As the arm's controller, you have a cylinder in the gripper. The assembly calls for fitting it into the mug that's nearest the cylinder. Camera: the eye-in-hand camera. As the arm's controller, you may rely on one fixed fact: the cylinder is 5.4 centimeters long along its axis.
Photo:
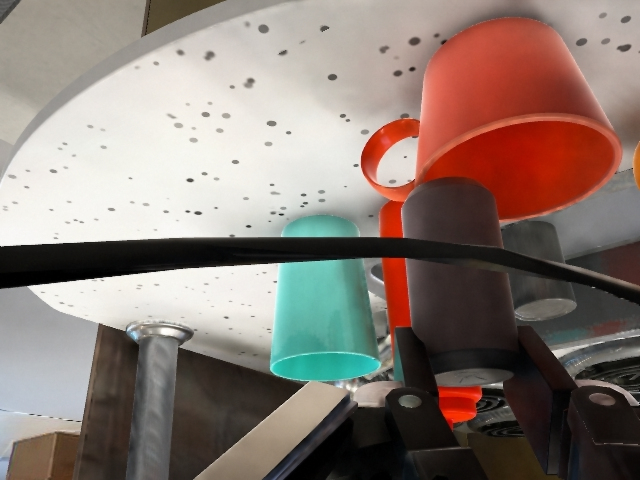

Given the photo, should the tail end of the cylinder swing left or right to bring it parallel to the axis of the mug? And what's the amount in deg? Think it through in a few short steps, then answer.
Leading end at [446, 196]
50 mm back along its center line: [467, 362]
If it were straight, that would be at [470, 360]
The difference has a component of 3.2 px left
At about 3.9 px/mm, that's 3.2 / 3.9 = 0.8 mm
Its tail end leans asin(0.8 / 50) = 1° that way, so its leading end points right
So: Right, 1°

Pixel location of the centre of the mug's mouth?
[514, 177]

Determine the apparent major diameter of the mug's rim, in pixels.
194 px

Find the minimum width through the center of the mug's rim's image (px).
94 px

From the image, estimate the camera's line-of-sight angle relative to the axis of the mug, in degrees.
60°

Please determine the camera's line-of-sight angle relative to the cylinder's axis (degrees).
62°

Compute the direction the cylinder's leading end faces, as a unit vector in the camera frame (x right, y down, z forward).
[-0.02, -0.90, 0.43]

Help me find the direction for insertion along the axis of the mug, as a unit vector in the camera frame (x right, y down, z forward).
[-0.03, -0.89, 0.45]

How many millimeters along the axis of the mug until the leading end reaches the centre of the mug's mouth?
2.8 mm

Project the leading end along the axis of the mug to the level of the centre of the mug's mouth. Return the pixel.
[445, 188]
